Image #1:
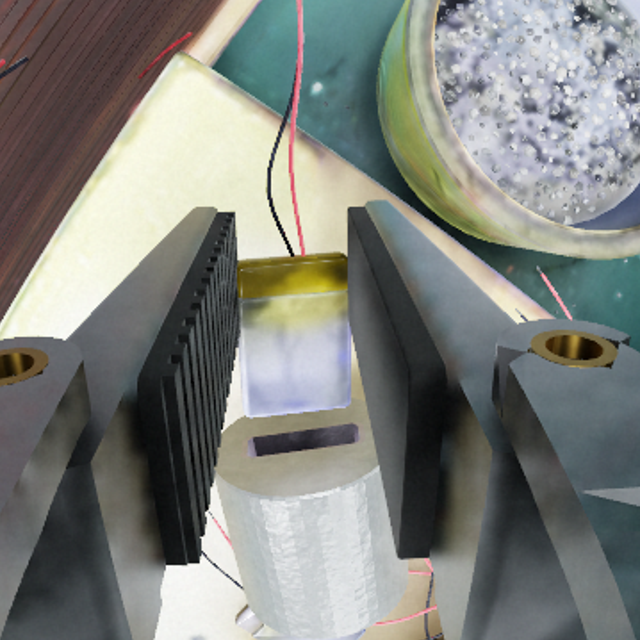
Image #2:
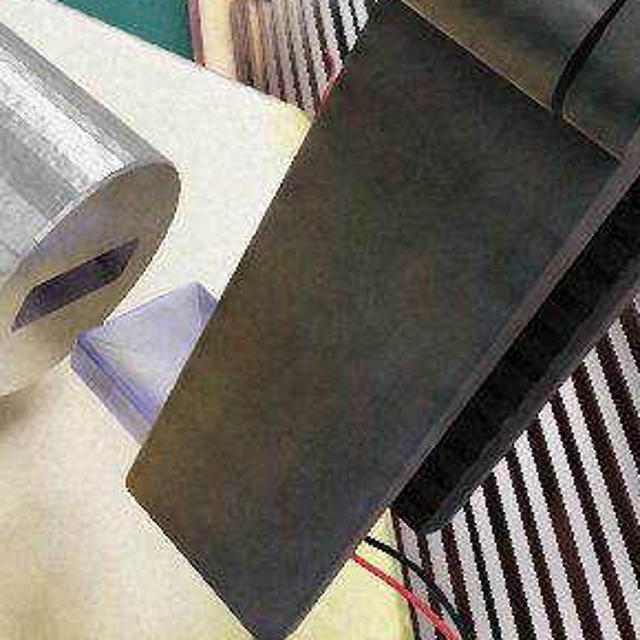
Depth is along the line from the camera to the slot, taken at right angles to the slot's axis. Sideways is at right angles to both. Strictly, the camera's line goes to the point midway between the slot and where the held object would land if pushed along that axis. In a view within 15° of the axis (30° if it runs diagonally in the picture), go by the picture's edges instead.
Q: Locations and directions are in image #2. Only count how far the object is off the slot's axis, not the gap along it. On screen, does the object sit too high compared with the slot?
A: Yes

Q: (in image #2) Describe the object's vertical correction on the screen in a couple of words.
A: Move it down

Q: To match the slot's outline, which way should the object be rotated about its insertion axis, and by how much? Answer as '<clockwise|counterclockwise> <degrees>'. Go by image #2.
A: clockwise 8.9

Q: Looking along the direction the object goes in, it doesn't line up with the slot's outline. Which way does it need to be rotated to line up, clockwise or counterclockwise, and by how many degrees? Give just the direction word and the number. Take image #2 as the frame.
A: clockwise 8.9

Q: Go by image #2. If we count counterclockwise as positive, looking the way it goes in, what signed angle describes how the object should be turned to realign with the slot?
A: -8.9°

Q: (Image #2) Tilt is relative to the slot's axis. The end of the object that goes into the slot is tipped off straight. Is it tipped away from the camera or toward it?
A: away

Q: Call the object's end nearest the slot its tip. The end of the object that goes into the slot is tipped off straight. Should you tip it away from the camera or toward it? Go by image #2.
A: toward

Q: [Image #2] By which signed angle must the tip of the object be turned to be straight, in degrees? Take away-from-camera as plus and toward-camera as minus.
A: -5.7°

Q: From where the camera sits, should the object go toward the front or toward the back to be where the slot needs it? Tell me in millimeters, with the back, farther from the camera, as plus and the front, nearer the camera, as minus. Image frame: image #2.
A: +0.9 mm

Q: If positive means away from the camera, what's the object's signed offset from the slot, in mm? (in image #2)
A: -0.9 mm

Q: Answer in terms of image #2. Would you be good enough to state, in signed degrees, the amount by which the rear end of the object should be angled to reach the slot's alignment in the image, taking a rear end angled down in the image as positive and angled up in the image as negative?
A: -4.2°
